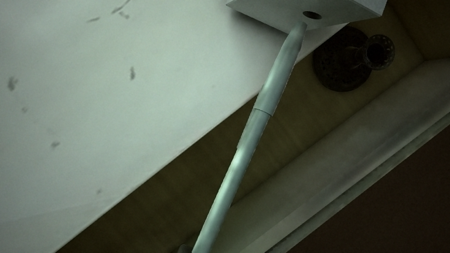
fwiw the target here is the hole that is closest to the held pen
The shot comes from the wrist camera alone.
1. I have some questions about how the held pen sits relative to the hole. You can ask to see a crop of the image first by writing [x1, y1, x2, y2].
[260, 0, 360, 100]
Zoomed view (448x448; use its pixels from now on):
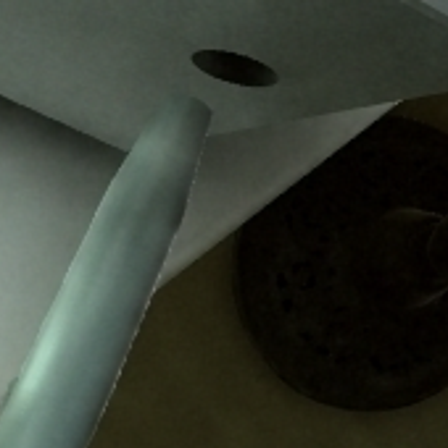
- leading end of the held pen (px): (187, 107)

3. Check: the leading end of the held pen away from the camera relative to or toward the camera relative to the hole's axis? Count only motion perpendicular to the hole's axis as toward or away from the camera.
toward

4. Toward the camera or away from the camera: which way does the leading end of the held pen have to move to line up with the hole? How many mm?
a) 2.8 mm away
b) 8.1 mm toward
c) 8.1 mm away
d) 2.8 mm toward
a
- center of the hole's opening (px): (234, 68)
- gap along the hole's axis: 6.6 mm

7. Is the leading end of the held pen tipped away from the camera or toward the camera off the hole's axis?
away

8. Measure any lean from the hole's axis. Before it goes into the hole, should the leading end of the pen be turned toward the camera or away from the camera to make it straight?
toward
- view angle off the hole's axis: 72 degrees
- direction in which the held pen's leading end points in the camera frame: [0.41, -0.91, 0.08]

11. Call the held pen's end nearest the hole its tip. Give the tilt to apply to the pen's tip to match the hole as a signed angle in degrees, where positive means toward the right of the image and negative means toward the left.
-5°

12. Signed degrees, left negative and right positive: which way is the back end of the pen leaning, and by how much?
-5°
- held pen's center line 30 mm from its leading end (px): (84, 340)
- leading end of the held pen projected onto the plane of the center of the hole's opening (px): (206, 52)
